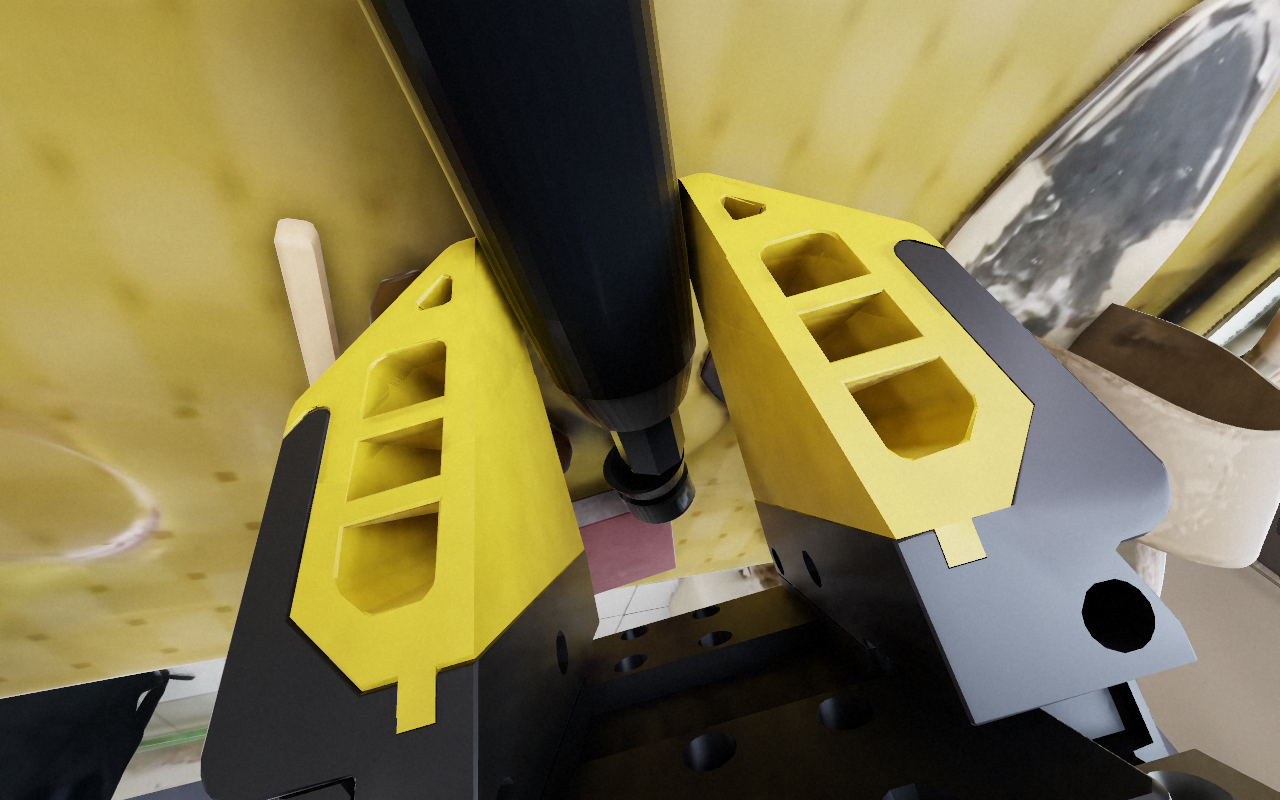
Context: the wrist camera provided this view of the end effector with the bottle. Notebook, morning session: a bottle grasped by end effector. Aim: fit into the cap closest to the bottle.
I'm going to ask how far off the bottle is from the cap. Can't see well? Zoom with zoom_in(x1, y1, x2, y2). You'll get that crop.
zoom_in(430, 220, 800, 590)
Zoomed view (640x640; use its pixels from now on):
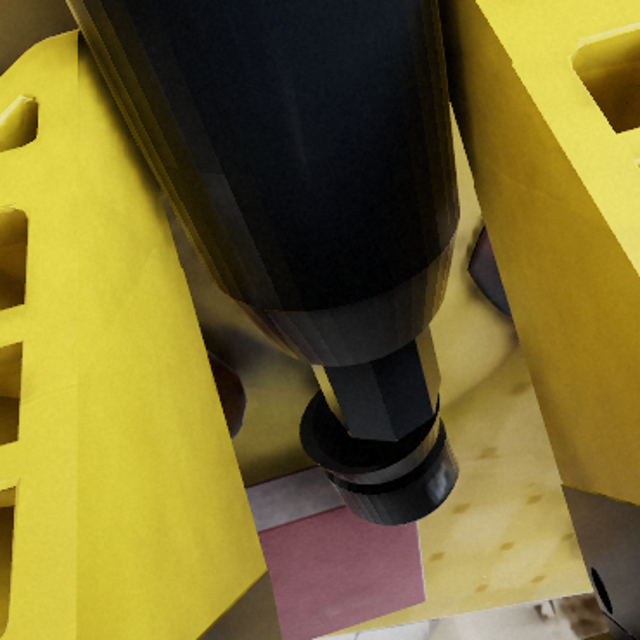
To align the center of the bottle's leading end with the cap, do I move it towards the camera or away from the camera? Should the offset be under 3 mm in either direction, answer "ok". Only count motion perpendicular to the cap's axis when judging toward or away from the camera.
Away
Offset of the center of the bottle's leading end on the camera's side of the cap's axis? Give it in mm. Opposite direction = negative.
5
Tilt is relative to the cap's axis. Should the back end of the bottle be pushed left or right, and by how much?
Left, 4.1°
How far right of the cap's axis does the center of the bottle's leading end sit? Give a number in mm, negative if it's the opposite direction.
4
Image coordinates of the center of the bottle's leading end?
x=385, y=394
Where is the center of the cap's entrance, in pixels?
x=369, y=414
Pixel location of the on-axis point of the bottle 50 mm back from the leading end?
x=309, y=143
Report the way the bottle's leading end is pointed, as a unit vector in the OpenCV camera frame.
[0.20, 0.67, 0.72]
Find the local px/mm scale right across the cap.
5.6
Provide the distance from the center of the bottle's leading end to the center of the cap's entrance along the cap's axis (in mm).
10 mm
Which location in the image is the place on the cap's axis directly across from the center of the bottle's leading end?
x=353, y=381
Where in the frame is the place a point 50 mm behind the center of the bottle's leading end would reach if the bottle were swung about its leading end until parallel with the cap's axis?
x=280, y=152
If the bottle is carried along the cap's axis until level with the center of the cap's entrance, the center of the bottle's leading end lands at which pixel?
x=399, y=427
